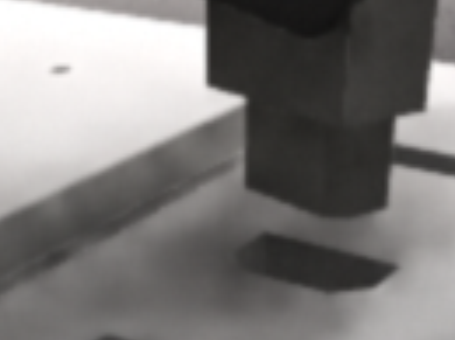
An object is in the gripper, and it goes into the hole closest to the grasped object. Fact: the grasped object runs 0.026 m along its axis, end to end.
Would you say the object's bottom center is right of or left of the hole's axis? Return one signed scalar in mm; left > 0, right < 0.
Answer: 0.0
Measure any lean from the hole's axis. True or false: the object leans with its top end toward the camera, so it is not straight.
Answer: False
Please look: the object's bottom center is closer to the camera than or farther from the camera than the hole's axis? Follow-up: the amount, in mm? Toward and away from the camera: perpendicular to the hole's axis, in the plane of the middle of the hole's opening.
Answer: 0.4 mm farther
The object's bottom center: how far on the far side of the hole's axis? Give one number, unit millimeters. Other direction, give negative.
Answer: 0.4
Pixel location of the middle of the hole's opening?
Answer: (308, 263)
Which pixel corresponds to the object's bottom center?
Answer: (308, 195)
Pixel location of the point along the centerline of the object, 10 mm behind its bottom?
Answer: (313, 101)
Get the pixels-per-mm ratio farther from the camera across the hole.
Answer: 3.7
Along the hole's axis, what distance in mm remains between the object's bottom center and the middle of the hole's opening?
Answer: 7.9 mm
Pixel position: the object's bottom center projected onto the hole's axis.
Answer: (308, 196)
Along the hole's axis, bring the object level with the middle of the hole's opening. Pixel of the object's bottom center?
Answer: (308, 261)
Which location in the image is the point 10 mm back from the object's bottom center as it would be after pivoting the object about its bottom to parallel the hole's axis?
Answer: (308, 102)
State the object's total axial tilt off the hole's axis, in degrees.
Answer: 4.8
